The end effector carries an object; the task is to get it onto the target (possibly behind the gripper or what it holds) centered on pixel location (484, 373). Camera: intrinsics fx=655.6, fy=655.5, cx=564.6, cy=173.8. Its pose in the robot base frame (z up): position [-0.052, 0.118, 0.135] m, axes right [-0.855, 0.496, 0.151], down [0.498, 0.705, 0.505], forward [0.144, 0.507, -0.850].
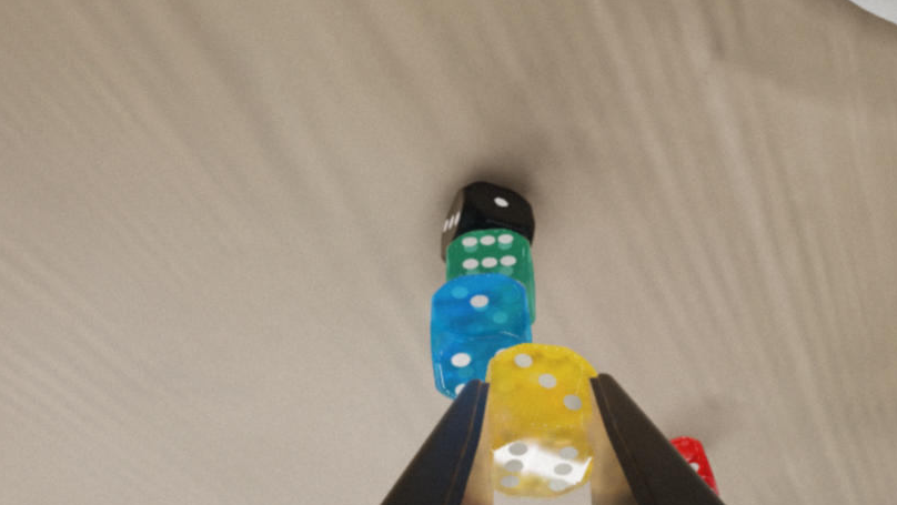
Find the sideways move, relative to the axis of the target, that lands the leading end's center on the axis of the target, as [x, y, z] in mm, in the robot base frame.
[6.2, -3.1, 0.0]
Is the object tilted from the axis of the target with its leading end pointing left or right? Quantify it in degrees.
Right, 5.0 degrees
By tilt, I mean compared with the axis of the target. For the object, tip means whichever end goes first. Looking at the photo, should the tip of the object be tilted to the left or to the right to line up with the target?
To the left.
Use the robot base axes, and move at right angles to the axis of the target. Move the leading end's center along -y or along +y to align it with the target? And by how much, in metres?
-y, 0.003 m
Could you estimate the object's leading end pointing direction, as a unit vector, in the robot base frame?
[-0.07, 0.05, -1.00]
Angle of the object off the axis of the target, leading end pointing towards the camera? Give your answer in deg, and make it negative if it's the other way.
-0.8
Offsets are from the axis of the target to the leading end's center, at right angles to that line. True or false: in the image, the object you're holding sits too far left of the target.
False
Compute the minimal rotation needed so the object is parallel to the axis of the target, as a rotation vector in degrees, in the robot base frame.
[-3, -4, 0]
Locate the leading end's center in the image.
(535, 377)
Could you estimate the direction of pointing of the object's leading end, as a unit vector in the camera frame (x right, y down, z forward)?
[-0.06, -0.50, 0.86]
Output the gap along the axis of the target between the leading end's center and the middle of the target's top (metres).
0.002 m
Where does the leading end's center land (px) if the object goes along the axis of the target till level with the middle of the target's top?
(534, 365)
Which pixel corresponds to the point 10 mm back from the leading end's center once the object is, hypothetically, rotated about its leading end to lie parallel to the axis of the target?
(544, 439)
